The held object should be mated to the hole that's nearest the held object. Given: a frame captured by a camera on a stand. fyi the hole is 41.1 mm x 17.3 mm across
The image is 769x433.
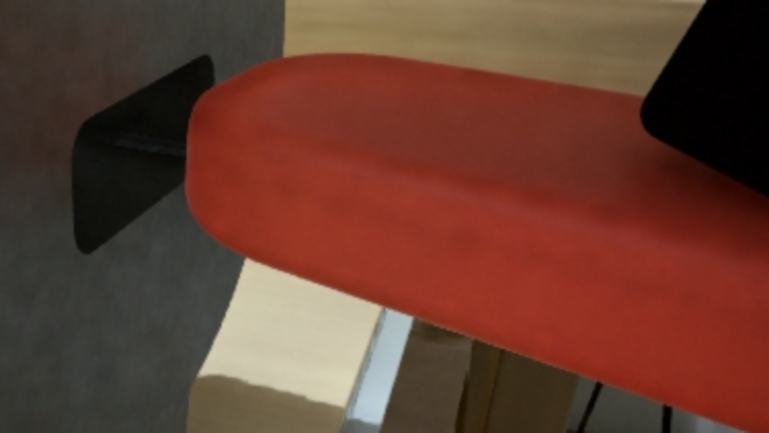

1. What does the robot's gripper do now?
Swing the held object's back end 4° up in the image and 6° away from the camera, pivoting on its leading end. Turn it 2° clockwise, as seen from its back end. Shift the held object 3.8 mm down in the image and 3.8 mm away from the camera. Then guide it straight in.
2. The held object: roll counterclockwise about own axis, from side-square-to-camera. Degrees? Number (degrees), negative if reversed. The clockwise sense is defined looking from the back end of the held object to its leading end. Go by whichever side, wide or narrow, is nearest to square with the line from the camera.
24
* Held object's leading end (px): (217, 127)
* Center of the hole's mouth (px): (151, 146)
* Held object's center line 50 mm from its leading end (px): (638, 227)
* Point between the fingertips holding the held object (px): (753, 163)
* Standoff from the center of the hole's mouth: 10.5 mm
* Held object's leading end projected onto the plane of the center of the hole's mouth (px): (143, 115)
